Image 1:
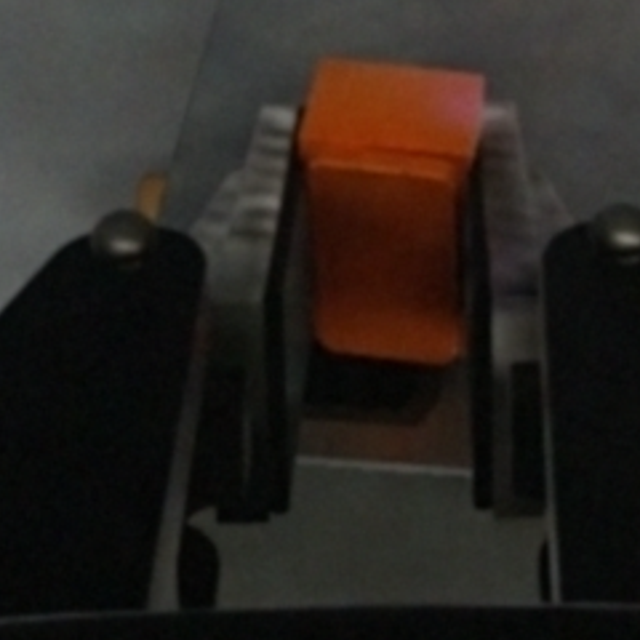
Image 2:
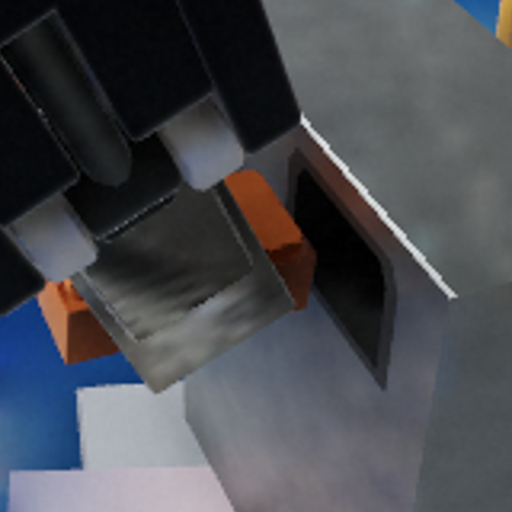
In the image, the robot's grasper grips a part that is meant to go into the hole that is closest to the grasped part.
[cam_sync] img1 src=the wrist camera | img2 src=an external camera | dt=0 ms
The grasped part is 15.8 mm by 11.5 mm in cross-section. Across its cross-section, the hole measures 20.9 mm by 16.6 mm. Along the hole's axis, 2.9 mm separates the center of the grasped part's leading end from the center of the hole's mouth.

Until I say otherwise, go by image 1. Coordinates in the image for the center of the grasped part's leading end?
(396, 316)
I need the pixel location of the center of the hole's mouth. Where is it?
(324, 335)
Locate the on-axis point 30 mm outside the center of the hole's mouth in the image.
(314, 131)
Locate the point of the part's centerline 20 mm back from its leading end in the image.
(392, 194)
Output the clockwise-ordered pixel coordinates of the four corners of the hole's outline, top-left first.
(240, 265), (431, 278), (416, 411), (210, 396)
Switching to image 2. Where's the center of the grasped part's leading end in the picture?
(284, 232)
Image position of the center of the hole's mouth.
(335, 261)
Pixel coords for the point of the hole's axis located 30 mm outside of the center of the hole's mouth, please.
(103, 327)
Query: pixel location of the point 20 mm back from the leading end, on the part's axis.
(135, 266)
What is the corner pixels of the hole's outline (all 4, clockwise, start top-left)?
(297, 158), (388, 271), (375, 369), (291, 254)
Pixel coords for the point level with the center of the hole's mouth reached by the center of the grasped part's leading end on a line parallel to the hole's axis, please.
(305, 226)
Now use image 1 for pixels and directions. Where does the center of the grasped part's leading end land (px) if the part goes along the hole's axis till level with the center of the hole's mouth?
(396, 334)
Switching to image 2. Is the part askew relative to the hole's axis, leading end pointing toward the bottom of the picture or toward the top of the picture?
Down
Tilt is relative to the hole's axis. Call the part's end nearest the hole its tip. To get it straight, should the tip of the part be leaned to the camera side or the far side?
Lean it 3° to the camera side.
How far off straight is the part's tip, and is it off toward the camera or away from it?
3°, away from the camera
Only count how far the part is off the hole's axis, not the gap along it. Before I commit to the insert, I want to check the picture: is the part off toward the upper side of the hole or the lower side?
It's off toward the upper side in the picture.
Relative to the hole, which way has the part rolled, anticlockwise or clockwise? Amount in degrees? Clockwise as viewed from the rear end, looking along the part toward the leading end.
3 degrees clockwise
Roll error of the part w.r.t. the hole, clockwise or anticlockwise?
Clockwise
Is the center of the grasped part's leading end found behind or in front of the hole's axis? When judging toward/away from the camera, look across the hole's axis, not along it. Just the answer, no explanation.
Behind
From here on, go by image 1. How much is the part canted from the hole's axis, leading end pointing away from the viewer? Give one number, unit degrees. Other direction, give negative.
4
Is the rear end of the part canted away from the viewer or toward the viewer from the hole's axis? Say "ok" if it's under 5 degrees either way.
ok
